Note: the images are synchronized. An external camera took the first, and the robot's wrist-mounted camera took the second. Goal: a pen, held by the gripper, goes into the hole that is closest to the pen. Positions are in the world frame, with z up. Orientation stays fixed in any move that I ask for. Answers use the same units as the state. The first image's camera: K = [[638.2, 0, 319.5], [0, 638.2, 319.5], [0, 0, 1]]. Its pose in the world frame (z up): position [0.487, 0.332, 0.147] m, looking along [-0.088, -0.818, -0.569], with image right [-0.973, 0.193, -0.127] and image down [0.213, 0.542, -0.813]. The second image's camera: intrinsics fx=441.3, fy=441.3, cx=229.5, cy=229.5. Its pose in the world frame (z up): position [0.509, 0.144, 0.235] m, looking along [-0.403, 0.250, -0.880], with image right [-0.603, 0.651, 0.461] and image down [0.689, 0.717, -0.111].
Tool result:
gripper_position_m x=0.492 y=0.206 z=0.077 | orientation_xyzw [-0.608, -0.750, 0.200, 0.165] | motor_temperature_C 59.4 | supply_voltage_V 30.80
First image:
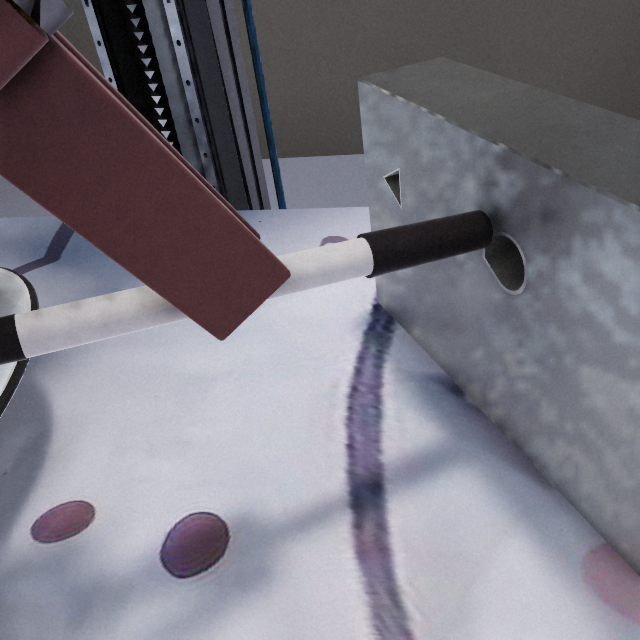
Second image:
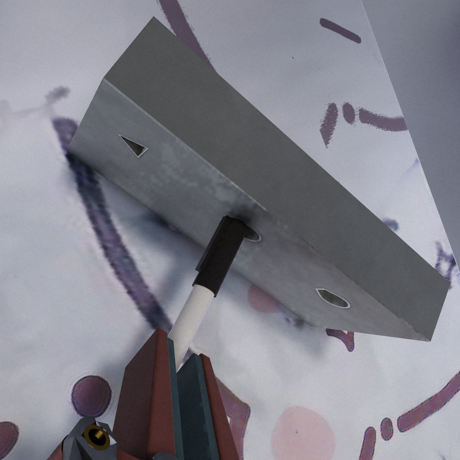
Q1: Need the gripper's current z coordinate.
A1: 0.077

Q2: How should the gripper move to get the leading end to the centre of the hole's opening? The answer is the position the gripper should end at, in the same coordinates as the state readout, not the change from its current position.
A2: x=0.489 y=0.213 z=0.070
